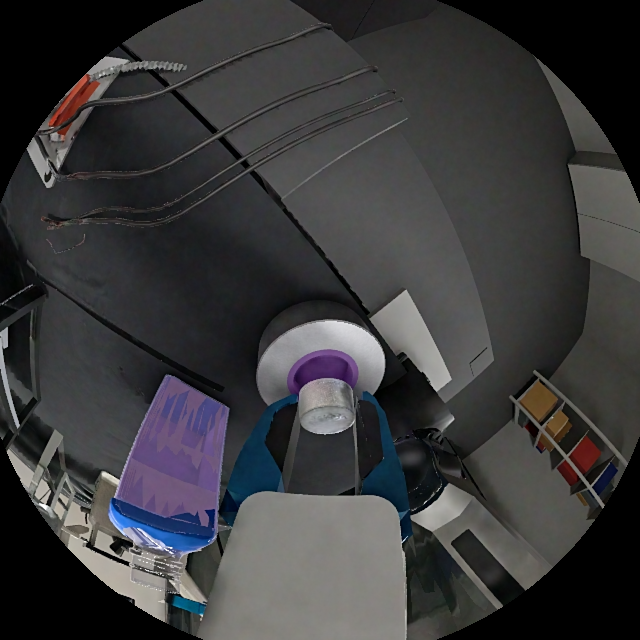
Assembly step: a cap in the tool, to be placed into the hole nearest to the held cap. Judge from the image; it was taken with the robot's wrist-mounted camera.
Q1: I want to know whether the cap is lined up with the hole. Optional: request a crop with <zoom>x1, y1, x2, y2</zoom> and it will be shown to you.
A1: <zoom>270, 300, 400, 430</zoom>
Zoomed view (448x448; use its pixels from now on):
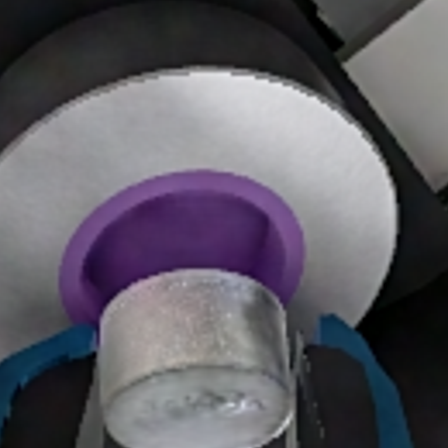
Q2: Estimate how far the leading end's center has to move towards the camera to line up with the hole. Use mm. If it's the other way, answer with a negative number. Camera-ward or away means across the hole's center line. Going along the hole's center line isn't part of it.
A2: 9.2
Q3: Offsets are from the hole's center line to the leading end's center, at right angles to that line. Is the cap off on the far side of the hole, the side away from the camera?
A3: Yes
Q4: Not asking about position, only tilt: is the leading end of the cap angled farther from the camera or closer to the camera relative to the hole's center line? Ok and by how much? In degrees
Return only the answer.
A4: 7° closer
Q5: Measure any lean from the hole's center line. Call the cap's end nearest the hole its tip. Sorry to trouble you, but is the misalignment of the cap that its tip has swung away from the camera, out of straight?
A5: No
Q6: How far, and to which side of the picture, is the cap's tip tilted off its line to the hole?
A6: 9° to the right
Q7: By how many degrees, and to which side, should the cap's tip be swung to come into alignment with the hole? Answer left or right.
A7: 9 degrees, left
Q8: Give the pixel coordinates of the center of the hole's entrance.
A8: x=184, y=276
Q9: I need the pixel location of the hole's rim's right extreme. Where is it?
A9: x=285, y=246
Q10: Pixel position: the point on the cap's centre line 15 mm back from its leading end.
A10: x=196, y=385
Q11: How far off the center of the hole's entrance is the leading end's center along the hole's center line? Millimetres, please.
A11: 7.6 mm
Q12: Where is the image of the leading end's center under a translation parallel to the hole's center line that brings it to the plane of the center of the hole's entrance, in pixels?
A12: x=186, y=306
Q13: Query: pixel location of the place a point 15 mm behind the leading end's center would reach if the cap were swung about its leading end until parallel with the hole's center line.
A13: x=206, y=378
